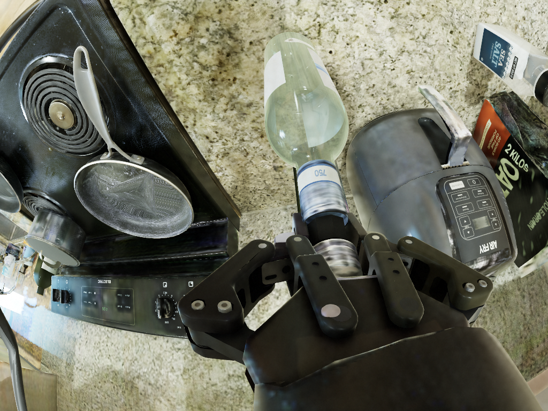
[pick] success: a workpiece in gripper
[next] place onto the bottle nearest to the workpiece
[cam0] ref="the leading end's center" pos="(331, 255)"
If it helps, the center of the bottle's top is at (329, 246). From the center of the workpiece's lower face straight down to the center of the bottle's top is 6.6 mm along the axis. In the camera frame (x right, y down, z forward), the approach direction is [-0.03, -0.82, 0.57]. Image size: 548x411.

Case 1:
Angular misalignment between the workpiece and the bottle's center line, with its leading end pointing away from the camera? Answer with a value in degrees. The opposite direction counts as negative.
+16

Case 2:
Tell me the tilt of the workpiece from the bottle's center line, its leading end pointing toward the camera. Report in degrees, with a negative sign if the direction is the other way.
-16

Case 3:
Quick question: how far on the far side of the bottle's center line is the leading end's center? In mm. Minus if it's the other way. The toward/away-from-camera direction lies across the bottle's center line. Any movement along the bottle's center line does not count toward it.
-1.7

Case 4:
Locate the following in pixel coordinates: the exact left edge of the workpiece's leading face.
(306, 259)

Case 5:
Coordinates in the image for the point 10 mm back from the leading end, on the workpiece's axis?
(334, 269)

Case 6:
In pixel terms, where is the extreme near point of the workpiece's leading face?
(329, 238)

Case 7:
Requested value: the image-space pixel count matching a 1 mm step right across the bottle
1.7

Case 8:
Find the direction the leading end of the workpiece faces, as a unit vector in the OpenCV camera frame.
[0.02, -0.64, 0.77]

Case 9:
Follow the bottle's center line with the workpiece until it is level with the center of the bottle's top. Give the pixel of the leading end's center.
(330, 244)

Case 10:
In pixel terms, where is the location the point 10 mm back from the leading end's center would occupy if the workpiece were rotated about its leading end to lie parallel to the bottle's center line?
(334, 271)
